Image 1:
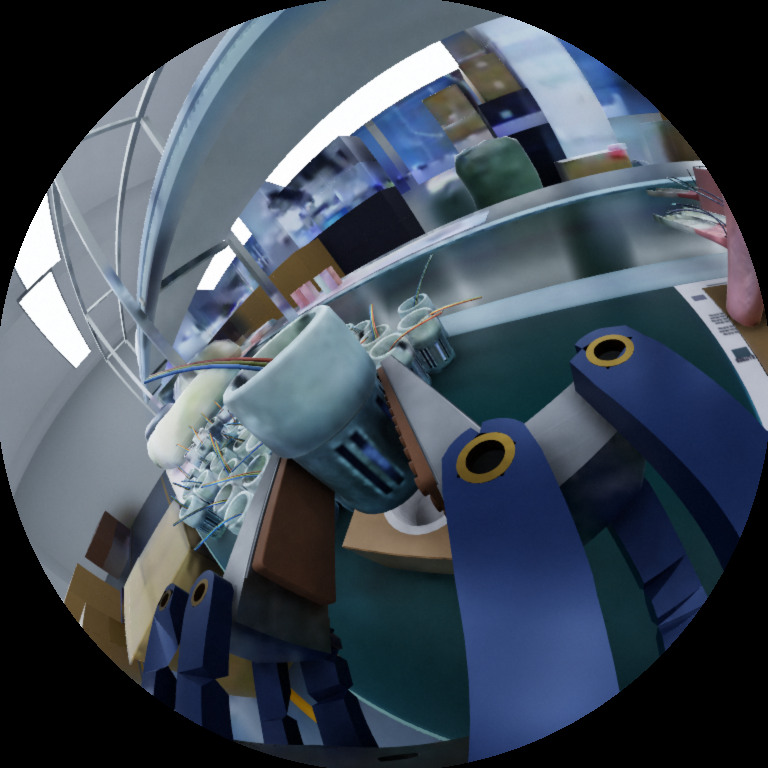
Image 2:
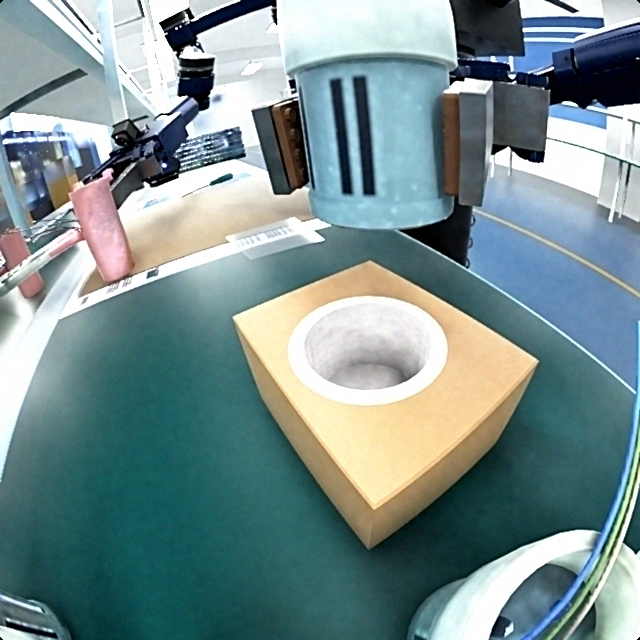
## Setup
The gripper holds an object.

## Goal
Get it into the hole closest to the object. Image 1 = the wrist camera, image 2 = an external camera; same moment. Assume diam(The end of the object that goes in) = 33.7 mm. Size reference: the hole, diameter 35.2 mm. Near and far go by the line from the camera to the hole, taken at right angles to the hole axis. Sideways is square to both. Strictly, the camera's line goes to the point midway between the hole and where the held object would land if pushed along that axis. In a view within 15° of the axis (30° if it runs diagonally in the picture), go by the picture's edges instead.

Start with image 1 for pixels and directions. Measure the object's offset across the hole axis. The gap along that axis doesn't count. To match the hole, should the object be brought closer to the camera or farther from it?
Farther
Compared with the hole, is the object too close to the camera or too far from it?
Too close
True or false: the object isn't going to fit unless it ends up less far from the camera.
False
